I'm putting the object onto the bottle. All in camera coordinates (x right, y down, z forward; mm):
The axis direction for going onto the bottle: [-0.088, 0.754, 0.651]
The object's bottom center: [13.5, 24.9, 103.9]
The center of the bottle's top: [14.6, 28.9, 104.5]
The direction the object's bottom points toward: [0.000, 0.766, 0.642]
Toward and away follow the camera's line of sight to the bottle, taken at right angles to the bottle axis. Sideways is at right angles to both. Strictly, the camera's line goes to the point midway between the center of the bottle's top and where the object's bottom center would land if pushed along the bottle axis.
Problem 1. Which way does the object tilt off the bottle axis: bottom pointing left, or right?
Right
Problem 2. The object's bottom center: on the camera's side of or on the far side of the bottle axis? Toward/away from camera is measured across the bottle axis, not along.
Far side
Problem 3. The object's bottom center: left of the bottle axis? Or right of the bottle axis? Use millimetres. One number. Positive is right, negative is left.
-2.0
